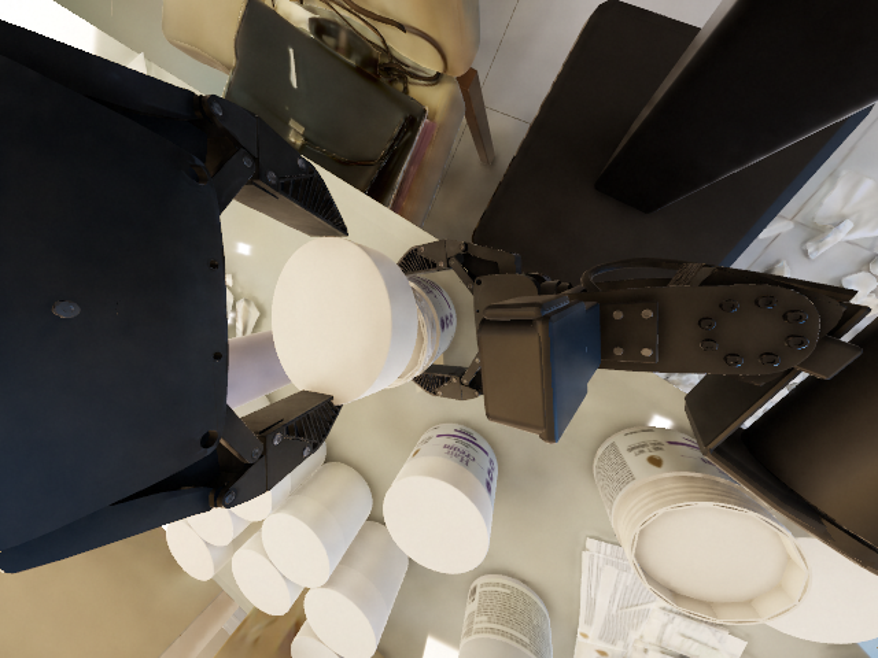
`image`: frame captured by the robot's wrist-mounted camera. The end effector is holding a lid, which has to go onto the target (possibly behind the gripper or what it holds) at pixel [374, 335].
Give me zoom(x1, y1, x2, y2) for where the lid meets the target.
zoom(230, 150, 500, 420)
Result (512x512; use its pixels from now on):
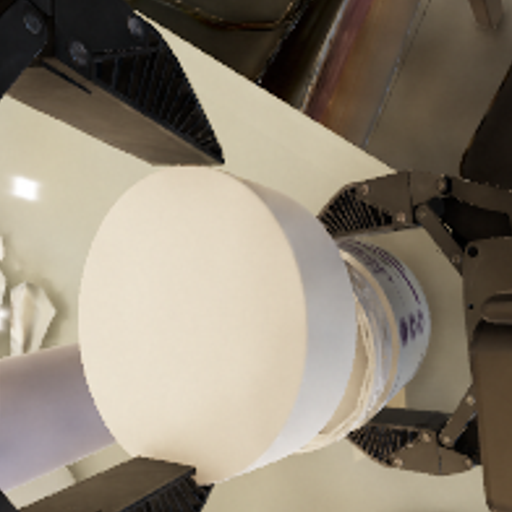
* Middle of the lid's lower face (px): [236, 325]
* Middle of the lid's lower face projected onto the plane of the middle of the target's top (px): [285, 312]
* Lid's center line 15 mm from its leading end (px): [204, 326]
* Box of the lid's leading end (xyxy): [143, 184, 356, 463]
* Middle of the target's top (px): [274, 352]
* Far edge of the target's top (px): [192, 378]
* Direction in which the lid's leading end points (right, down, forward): [0.43, -0.04, 0.90]
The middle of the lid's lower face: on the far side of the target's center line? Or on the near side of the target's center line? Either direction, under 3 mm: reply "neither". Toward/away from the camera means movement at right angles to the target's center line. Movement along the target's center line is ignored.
Near side
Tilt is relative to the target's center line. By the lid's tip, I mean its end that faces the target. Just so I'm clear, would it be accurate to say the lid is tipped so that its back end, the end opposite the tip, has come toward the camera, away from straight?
No
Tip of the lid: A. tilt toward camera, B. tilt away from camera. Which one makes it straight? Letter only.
B
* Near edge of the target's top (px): [369, 323]
